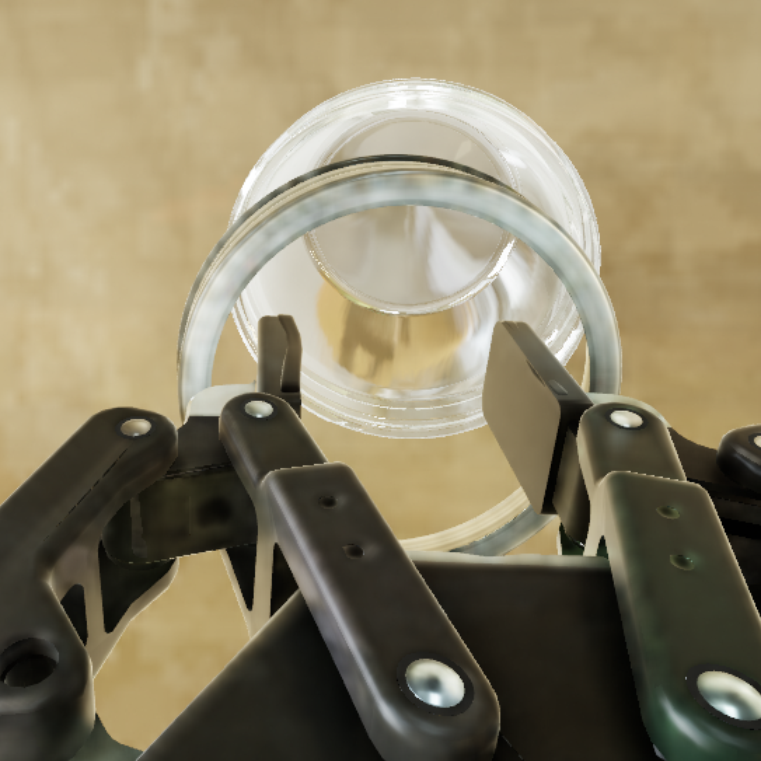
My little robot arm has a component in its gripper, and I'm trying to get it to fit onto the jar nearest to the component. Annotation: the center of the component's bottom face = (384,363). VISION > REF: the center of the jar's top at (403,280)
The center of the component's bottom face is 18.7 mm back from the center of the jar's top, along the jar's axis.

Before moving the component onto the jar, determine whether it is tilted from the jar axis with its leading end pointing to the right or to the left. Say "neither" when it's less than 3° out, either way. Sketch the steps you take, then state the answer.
Leading end at (384,363)
10 mm back along its center line: (392,380)
If it were straight, that would be at (382,384)
The difference has a component of 10.2 px to the right
At about 5.07 px/mm, that's 10.2 / 5.07 = 2.0 mm
Its tail end leans asin(2.0 / 10) = 12° that way, so its leading end points to the left
Answer: Left
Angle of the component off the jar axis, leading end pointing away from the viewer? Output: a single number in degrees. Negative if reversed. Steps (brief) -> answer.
Leading end at (384,363)
10 mm back along its center line: (392,380)
If it were straight, that would be at (382,384)
The difference has a component of 4.3 px toward the viewer
At about 4.49 px/mm, that's 4.3 / 4.49 = 1.0 mm
Its tail end leans asin(1.0 / 10) = 6° that way, so its leading end points away from the viewer
Answer: 6
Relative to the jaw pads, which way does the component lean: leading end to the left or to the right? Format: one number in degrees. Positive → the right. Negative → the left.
0
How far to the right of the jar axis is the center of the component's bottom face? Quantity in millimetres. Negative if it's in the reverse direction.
-2.6
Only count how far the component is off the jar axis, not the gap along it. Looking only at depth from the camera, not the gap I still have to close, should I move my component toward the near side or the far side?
Toward the near side.
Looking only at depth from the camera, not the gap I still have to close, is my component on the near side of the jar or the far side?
It's on the far side.
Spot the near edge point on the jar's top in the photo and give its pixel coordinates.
(419,92)
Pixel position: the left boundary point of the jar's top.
(225,266)
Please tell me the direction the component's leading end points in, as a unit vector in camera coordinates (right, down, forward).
[0.02, -0.27, 0.96]
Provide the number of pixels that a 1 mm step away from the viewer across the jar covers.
4.2
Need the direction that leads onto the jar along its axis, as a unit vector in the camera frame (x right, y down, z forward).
[0.22, -0.35, 0.91]
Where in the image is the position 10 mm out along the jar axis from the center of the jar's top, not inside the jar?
(402,295)
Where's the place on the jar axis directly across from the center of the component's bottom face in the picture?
(401,309)
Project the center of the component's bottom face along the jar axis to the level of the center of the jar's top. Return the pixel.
(387,330)
